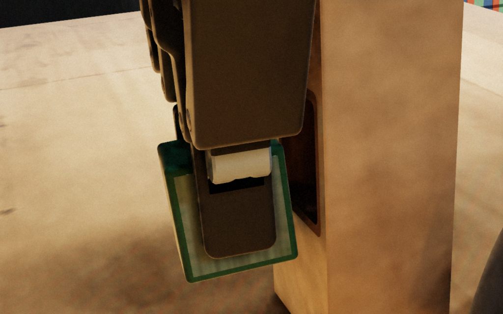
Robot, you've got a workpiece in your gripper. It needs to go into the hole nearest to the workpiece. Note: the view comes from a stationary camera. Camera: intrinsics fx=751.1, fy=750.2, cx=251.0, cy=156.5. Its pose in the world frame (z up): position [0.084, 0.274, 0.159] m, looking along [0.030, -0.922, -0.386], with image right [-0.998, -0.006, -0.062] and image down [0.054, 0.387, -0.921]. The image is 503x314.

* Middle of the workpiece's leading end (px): (282, 188)
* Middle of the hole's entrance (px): (297, 152)
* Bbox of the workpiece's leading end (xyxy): [264, 120, 300, 260]
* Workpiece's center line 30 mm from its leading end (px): (189, 209)
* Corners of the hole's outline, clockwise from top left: (278, 79), (313, 103), (317, 227), (284, 193)
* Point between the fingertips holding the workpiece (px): (229, 228)
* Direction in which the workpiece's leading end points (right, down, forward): [0.97, -0.21, 0.14]
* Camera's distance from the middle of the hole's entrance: 23.6 cm
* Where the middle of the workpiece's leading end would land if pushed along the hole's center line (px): (298, 185)
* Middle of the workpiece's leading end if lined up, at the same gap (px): (281, 155)
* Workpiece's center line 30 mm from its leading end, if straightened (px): (191, 208)
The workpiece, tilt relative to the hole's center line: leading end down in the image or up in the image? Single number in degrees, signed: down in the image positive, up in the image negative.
-1
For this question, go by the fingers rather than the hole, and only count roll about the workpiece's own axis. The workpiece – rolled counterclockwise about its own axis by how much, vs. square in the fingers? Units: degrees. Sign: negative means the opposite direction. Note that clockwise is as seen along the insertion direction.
1
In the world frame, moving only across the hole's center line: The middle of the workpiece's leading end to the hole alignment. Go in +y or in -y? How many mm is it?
+y, 1 mm
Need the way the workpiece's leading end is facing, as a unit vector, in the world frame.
[-0.97, -0.22, 0.08]
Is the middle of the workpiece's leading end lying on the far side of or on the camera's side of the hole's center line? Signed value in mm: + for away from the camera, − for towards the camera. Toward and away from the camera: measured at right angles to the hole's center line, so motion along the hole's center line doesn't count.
6
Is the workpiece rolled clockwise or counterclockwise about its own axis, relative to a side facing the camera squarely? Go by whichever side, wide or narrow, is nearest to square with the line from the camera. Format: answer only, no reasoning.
Clockwise
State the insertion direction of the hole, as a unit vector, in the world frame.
[-0.94, -0.35, 0.00]
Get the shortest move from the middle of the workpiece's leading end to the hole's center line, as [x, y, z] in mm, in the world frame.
[-0.3, 0.8, 11.9]
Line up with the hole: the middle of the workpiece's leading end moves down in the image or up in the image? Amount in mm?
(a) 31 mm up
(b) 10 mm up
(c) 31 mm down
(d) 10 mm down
b
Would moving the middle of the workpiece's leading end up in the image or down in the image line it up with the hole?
Up
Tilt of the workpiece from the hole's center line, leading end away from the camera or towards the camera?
Towards
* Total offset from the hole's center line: 12 mm
